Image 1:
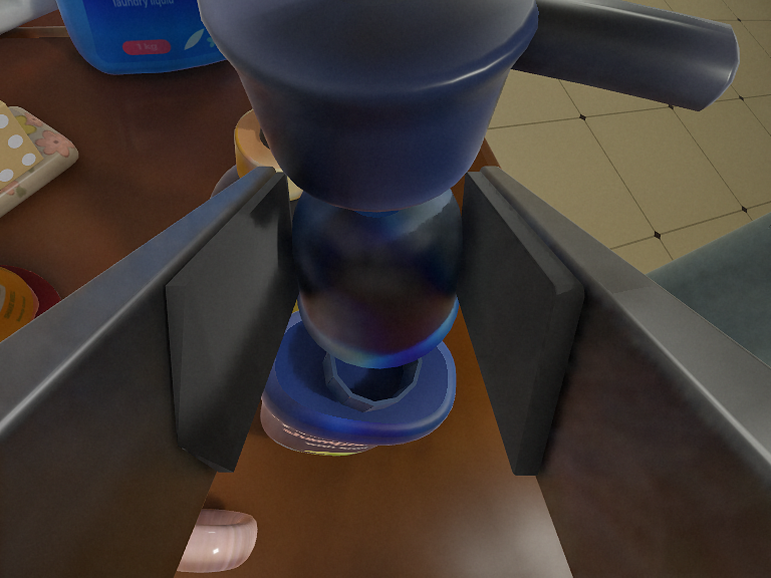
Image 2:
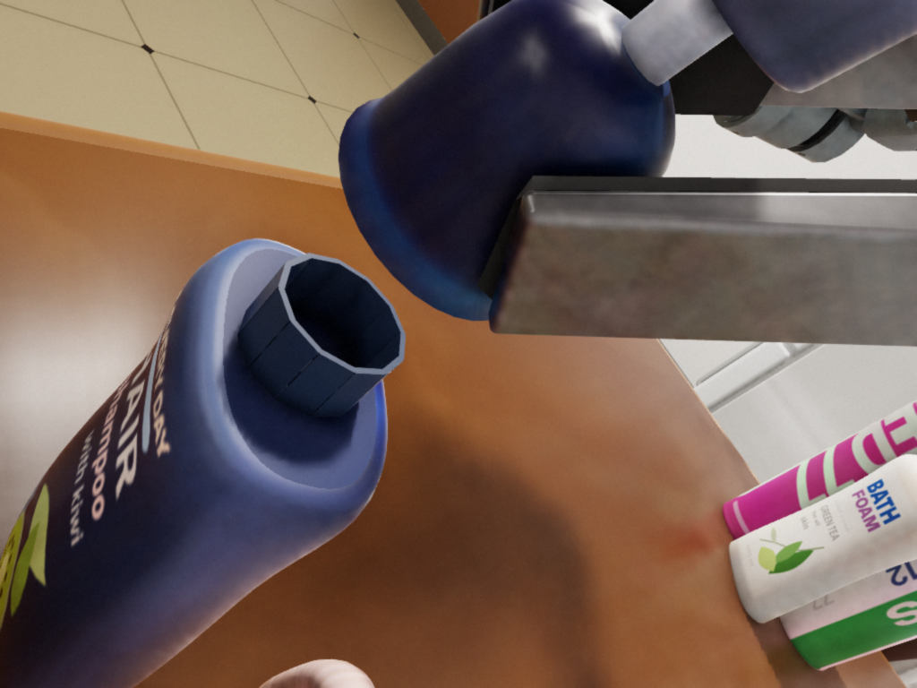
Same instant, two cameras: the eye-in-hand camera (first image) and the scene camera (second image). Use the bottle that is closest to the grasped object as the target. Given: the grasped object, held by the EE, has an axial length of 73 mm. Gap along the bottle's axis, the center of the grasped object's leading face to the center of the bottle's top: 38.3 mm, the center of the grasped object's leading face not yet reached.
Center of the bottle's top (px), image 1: (377, 356)
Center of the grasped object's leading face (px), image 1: (378, 288)
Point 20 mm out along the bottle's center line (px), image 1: (394, 340)
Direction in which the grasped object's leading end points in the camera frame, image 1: [-0.01, 0.43, 0.90]
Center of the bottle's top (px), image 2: (346, 311)
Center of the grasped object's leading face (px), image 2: (444, 206)
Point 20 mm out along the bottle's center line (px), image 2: (403, 251)
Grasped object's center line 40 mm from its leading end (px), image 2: (646, 52)
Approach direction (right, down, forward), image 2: [-0.65, 0.57, 0.51]
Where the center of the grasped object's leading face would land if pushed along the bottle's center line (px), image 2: (321, 337)
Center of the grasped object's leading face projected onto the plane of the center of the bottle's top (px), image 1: (350, 332)
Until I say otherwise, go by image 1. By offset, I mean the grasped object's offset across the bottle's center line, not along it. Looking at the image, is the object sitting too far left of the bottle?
Yes
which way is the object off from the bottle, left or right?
left
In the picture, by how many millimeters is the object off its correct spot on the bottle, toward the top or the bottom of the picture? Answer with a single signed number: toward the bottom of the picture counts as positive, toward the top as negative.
-7.7 mm
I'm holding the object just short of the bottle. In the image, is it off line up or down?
up
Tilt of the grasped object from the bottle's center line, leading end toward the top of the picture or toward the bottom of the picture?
Down
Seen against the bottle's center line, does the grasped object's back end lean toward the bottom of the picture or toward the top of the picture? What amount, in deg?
Up, 2.1°
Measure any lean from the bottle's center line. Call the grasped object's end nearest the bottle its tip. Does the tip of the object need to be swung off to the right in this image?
No.
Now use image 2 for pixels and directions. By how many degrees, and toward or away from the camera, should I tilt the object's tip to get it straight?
13.2 degrees, toward the camera.
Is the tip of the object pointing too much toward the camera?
No
